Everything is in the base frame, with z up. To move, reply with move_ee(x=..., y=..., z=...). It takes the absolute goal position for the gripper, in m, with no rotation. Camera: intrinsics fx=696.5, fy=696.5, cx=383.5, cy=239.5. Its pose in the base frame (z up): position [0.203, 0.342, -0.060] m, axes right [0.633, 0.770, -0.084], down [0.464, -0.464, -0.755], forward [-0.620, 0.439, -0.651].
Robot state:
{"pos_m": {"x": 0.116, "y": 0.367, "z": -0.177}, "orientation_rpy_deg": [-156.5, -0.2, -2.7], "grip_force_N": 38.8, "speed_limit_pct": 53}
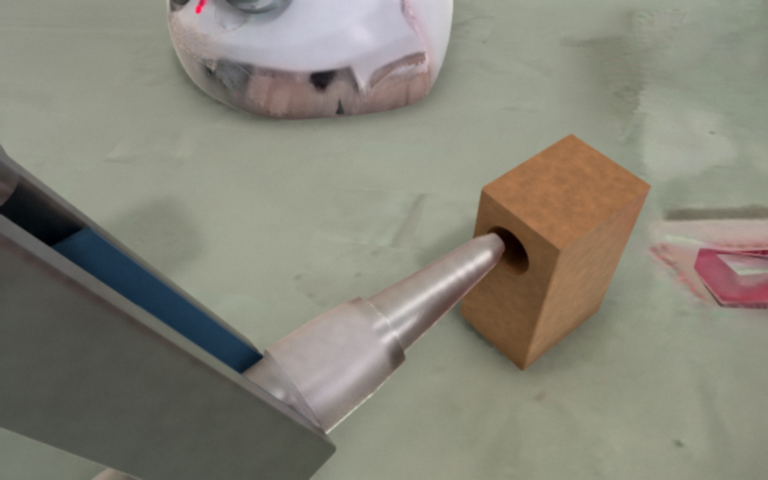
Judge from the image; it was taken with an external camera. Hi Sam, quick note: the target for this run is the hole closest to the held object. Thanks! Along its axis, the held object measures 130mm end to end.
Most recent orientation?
[-156.5, -0.2, -2.7]
